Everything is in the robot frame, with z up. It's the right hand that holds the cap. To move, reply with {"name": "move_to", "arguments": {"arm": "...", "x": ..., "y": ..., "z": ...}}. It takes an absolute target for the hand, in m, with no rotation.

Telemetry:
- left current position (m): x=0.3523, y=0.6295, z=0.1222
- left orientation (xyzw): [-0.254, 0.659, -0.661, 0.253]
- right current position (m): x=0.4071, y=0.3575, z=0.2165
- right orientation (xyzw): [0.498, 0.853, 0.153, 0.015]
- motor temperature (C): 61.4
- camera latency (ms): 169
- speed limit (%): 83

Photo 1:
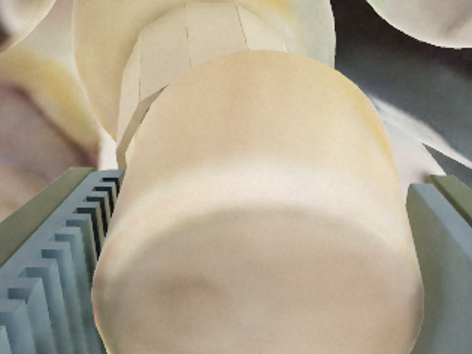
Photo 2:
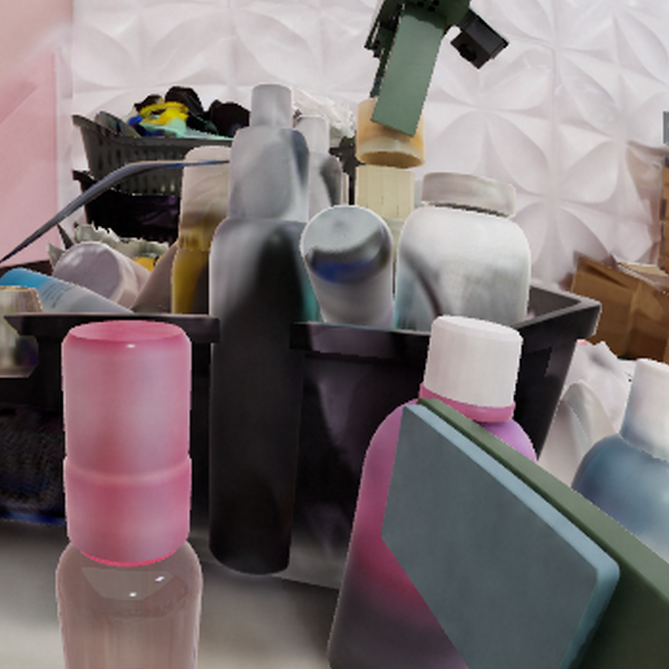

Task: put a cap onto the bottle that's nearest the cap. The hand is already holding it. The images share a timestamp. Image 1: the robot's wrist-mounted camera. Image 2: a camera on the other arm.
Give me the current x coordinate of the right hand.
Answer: 0.4071
